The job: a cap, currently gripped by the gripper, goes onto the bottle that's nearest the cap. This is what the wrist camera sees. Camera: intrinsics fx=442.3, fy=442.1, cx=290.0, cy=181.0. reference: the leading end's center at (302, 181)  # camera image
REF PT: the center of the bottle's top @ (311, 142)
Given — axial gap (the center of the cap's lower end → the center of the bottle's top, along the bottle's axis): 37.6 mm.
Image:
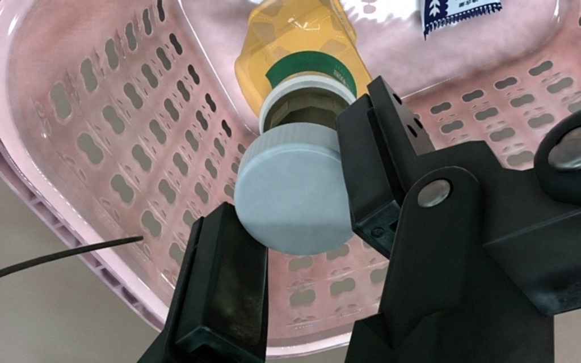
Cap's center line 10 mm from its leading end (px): (301, 199)
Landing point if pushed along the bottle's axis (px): (299, 123)
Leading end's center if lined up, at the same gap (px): (316, 202)

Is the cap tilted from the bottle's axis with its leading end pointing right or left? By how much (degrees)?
3.5° right

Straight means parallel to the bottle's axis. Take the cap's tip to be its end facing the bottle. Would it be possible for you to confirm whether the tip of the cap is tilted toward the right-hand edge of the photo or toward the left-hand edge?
It is tilted toward the right-hand edge.

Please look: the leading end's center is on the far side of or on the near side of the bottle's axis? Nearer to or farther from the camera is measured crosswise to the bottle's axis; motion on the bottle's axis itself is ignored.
Near side

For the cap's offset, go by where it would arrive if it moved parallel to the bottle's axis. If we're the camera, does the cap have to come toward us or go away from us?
away from us

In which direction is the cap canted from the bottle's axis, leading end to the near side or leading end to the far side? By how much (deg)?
3.9° to the far side

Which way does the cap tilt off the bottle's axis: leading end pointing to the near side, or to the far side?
Far side
